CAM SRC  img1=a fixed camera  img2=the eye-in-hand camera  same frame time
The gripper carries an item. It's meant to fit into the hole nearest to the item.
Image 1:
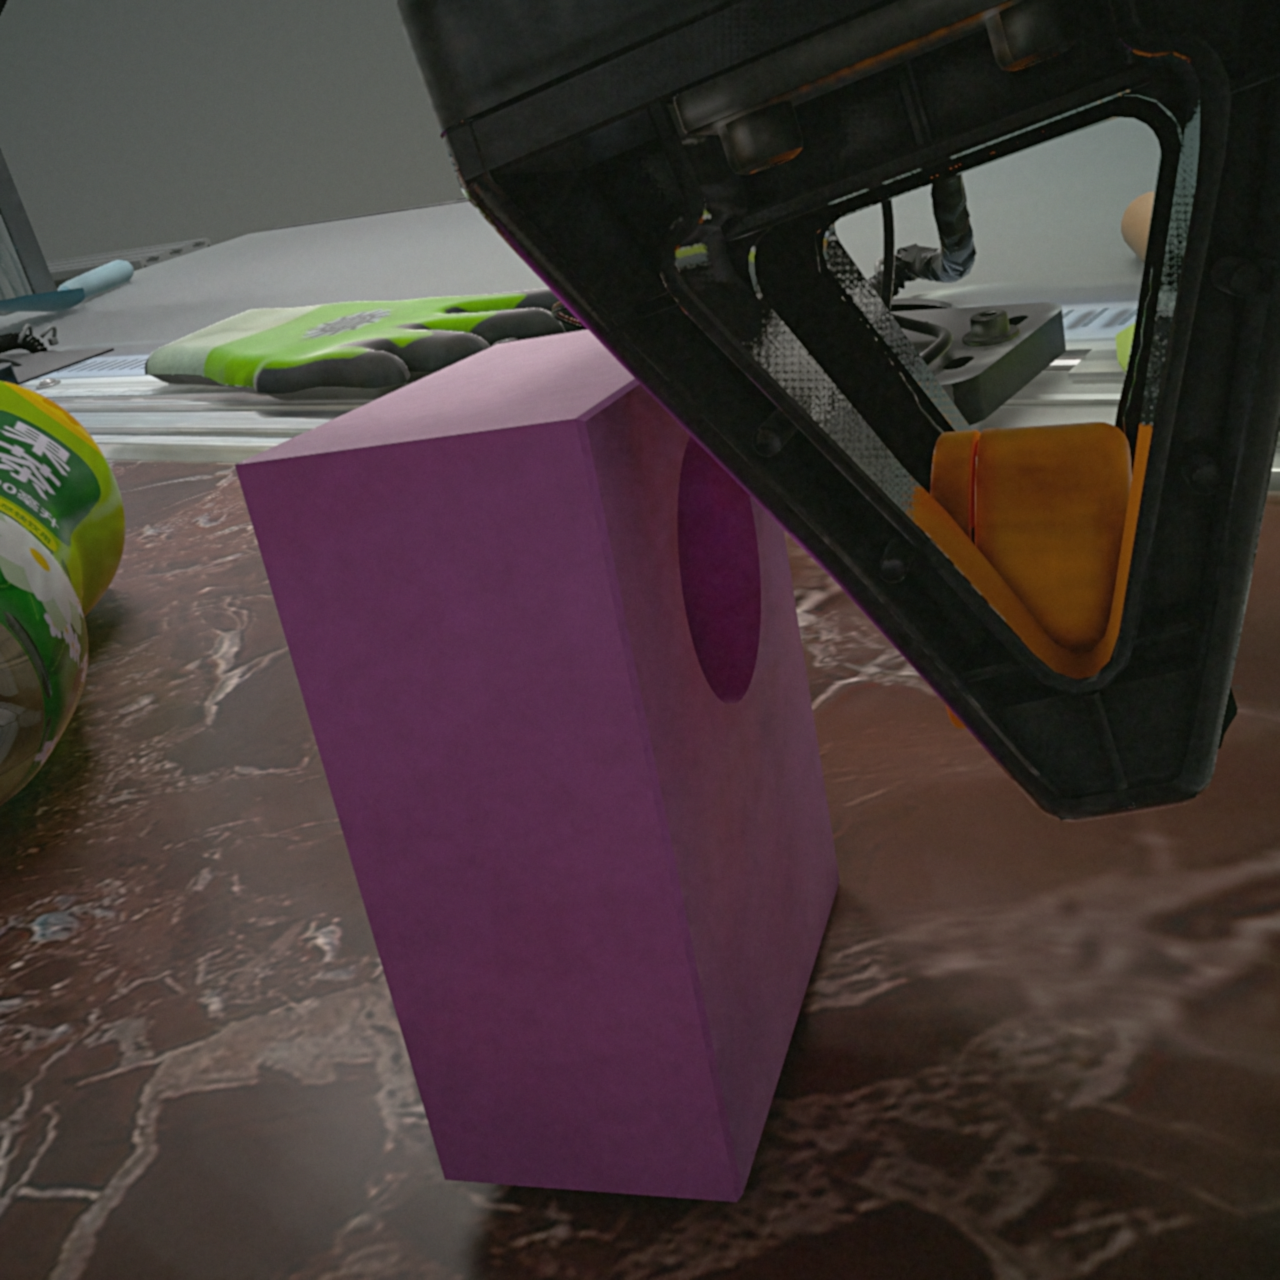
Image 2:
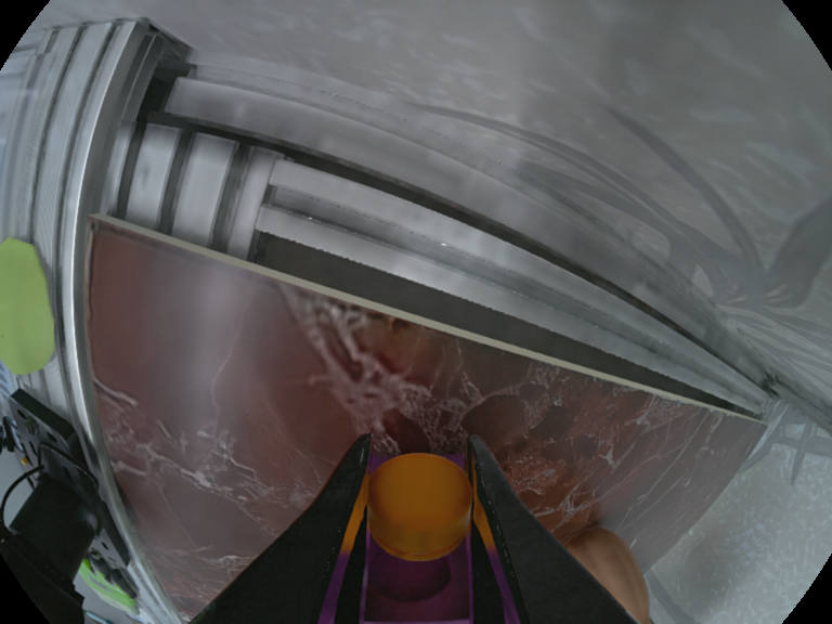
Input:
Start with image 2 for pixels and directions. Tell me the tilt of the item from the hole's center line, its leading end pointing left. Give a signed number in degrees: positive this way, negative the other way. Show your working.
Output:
Leading end at [418, 520]
10 mm back along its center line: [419, 501]
If it were straight, that would be at [419, 502]
The difference has a component of 0.1 px right
At about 3.48 px/mm, that's 0.1 / 3.48 = 0.0 mm
Its rear end leans asin(0.0 / 10) = 0° that way
Answer: 0
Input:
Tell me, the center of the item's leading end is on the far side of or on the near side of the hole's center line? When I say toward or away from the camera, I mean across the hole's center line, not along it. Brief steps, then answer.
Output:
Image 2: leading end at [418, 520], hole at [408, 563]
Image 1: leading end at [950, 581], hole at [723, 562]
Let g be the gap along the axis, d the offset away from image 2's camera, and s the offset to the right in image 2
s ≈ 3.3 mm
In image 2 it looks 14.0 mm out along the axis: 0.45 g + 0.89 d - 0.03 s = 14.0
In image 1 it looks 23.1 mm out along the axis: 0.96 g + 0.07 d - 0.27 s = 23.1
Solving: g = 24.7 mm, d = 3.3 mm
Answer: far side
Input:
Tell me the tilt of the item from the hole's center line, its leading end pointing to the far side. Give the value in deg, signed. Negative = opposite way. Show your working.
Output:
If it were straight, the item would be seen about 34° from end-on
It's seen about 36° from end-on
Its rear end leans 36 - 34 = 2° to the far side, so its leading end points to the near side
Answer: -2
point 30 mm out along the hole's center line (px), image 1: [1001, 536]
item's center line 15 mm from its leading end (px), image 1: [1103, 572]
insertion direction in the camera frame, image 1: [-0.94, 0.07, 0.34]
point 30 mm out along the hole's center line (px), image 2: [407, 520]
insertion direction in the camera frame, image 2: [-0.01, 0.94, 0.34]
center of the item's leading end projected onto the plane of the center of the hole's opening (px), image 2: [417, 556]
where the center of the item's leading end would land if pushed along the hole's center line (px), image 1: [720, 600]
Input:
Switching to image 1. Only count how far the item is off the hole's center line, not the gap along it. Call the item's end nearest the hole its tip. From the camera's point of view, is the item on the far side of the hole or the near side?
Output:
The near side
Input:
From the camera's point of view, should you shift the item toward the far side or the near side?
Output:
The far side
